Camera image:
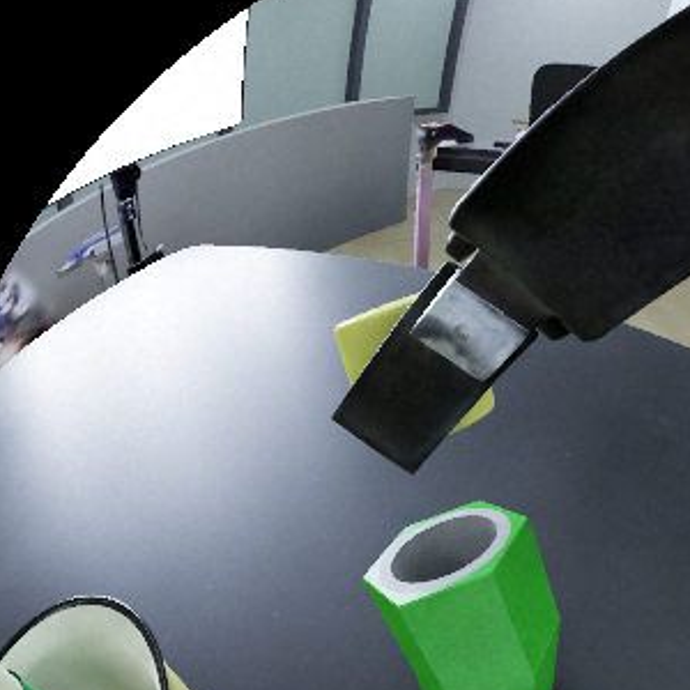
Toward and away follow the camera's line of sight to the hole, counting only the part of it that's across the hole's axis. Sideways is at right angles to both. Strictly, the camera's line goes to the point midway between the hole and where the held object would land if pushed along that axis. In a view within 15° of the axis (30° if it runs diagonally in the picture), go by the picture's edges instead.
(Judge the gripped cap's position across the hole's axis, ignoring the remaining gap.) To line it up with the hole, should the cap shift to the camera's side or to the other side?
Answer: the other side
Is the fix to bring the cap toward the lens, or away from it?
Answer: Away from the lens, 5.2 mm.
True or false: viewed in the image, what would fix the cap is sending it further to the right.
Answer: False
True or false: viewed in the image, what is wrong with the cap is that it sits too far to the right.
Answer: True
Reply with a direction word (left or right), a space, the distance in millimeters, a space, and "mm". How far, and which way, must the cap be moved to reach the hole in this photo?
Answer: left 8.3 mm
